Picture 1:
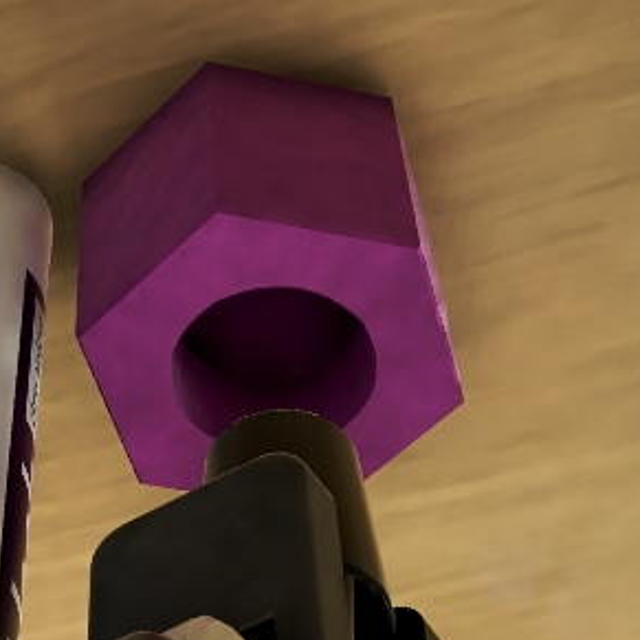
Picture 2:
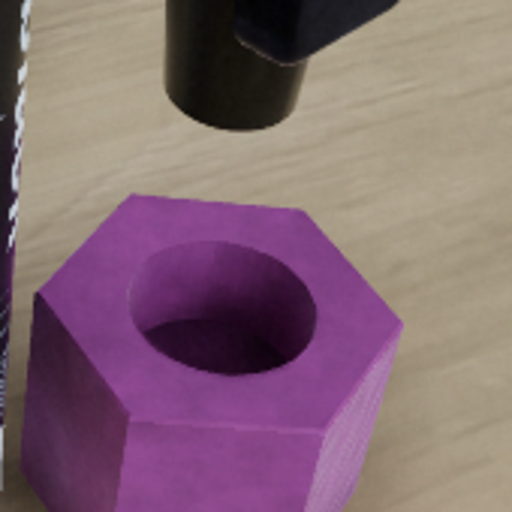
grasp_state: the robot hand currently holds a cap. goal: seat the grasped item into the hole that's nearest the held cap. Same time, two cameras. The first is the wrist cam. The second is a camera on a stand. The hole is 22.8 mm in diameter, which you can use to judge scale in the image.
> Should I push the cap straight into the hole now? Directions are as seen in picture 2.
Not yet. Shift the cap 3.6 mm right and 7.0 mm toward the camera. Then push it straight in.

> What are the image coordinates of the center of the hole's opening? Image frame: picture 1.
[273, 372]

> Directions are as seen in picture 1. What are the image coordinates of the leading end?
[281, 467]

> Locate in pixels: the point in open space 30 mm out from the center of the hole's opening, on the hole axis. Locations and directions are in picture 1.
[289, 556]

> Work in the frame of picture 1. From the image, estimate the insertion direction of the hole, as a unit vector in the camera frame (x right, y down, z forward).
[-0.04, -0.63, 0.77]

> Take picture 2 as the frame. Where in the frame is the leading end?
[230, 89]

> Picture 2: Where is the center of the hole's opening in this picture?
[222, 305]

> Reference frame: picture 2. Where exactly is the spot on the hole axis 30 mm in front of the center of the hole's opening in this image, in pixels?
[261, 102]

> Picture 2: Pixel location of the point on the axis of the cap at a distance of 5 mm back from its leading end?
[236, 52]

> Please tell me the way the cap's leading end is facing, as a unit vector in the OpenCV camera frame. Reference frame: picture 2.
[-0.15, 0.64, 0.76]

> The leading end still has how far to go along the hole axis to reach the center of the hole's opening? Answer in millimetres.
25.7 mm

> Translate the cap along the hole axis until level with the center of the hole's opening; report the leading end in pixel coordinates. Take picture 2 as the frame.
[200, 261]

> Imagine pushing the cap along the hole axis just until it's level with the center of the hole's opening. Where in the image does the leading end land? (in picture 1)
[268, 314]
